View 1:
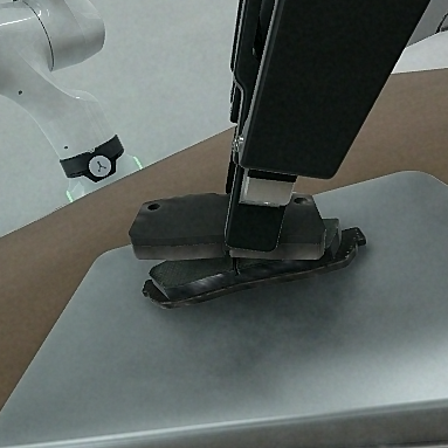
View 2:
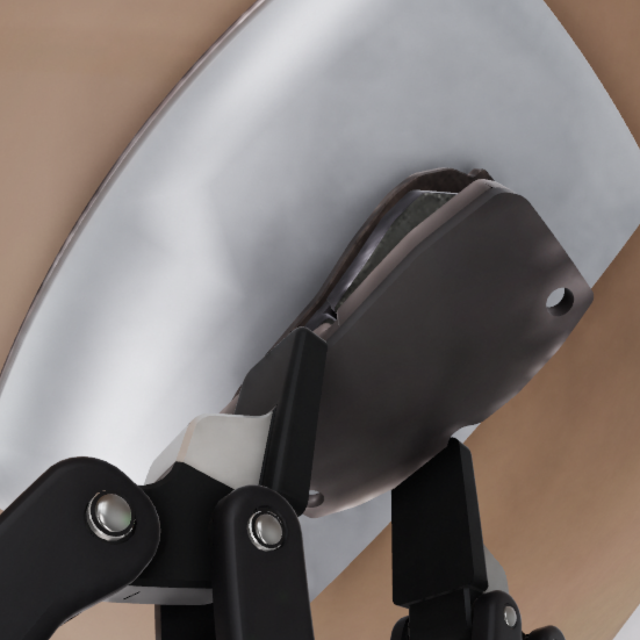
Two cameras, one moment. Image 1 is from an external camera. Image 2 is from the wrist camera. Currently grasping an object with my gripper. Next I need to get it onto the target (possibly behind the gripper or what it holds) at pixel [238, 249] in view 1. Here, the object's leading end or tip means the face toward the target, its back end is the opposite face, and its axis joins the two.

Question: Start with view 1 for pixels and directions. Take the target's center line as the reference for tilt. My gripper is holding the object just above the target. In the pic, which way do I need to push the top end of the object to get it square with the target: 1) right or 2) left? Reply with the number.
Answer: 2
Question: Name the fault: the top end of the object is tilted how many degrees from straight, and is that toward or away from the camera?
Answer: 6 degrees toward the camera
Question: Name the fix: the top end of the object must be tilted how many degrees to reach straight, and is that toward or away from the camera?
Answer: 6 degrees away from the camera
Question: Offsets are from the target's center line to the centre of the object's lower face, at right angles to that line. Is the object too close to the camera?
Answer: Yes.
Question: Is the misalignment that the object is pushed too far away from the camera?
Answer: No
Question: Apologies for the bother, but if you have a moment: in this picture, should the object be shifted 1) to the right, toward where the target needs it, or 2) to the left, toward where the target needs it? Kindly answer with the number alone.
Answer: 1
